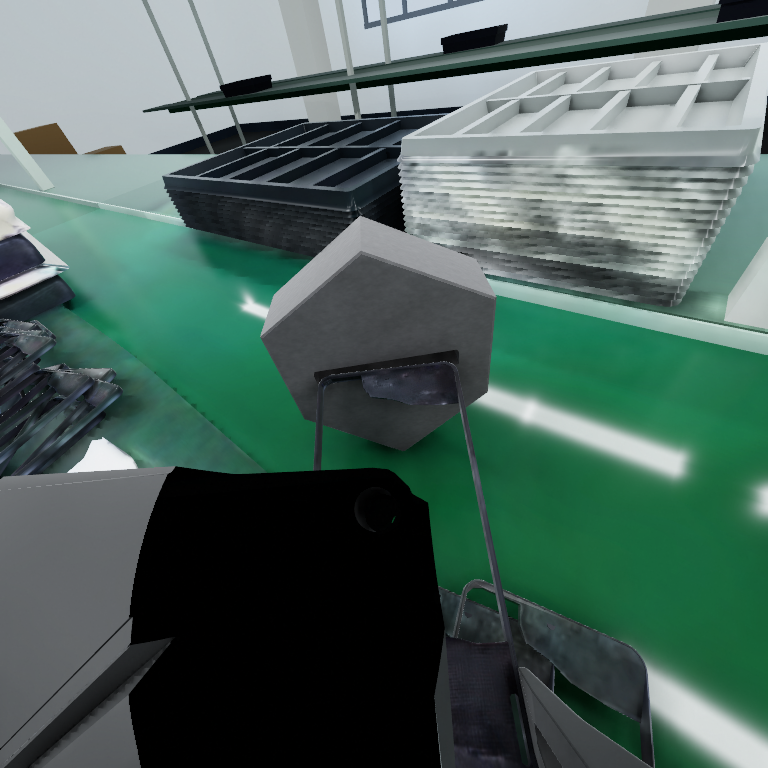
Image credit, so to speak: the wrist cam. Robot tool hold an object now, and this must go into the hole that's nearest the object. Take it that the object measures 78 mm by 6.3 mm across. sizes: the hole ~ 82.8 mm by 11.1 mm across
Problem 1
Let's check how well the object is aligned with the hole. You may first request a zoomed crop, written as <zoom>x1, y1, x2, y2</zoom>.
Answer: <zoom>270, 300, 540, 570</zoom>
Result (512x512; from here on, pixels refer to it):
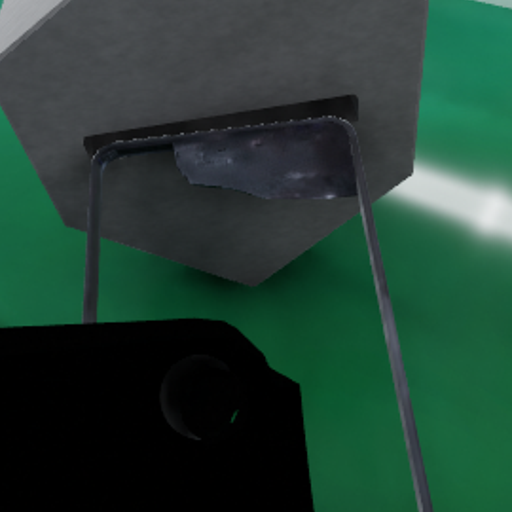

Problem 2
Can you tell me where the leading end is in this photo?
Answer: (220, 133)

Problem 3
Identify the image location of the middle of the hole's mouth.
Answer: (219, 129)

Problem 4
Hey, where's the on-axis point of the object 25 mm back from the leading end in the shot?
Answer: (226, 208)

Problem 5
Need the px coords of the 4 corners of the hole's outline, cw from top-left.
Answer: (80, 137), (358, 93), (358, 121), (91, 162)

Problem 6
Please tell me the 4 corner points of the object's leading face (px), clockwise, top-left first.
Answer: (101, 141), (341, 113), (340, 125), (107, 152)

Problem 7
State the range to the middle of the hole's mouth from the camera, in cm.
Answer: 19.1 cm

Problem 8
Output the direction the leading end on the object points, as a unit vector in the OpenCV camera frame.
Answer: [-0.06, -0.85, 0.52]

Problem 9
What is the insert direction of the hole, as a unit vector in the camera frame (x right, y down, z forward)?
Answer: [-0.06, -0.72, 0.70]

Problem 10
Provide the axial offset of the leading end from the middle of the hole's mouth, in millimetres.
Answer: 1.6

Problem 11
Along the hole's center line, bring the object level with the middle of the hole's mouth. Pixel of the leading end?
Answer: (220, 129)

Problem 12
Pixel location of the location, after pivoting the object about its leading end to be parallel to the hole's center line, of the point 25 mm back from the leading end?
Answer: (226, 196)

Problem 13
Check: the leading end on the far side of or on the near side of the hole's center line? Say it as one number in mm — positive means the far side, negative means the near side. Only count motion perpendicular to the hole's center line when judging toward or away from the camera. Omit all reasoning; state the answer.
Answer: 0.3

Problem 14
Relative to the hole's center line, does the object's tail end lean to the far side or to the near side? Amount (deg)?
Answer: 13° to the far side

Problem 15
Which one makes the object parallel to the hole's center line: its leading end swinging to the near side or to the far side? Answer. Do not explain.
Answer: far side

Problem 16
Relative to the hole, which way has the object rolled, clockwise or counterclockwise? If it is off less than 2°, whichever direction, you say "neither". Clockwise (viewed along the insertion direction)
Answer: neither

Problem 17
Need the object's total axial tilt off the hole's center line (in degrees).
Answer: 13

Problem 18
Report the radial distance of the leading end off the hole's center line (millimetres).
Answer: 0.4
